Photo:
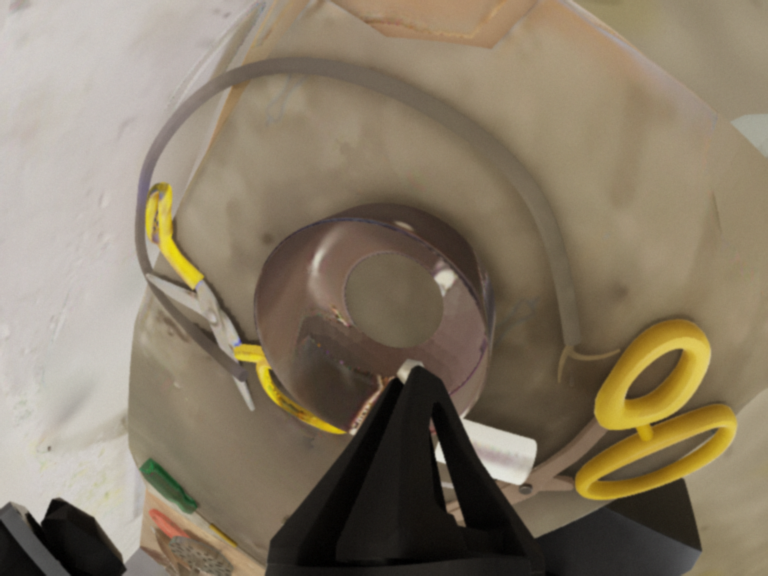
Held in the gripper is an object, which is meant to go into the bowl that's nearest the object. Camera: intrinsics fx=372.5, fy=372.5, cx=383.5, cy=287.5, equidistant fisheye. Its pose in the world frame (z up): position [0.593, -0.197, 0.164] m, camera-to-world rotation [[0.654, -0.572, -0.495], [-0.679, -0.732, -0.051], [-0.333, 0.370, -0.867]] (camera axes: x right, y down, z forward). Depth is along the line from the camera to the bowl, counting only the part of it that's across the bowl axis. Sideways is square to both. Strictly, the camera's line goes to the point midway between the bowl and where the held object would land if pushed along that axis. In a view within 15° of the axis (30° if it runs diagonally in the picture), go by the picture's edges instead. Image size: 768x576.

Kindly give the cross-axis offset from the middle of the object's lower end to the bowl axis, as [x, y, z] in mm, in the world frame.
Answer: [-14.0, 19.8, 0.0]
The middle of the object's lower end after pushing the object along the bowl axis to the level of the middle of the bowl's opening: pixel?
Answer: (415, 366)
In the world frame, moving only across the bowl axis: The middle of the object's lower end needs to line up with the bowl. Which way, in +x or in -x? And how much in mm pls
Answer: -x, 14.0 mm
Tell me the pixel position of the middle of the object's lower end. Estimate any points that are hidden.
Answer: (413, 369)
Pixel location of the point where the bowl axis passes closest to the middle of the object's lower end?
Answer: (355, 350)
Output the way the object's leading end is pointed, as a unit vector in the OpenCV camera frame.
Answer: [0.34, -0.36, 0.87]
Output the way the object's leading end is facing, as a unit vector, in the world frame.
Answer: [0.00, -0.01, -1.00]
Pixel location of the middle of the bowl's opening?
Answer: (358, 347)
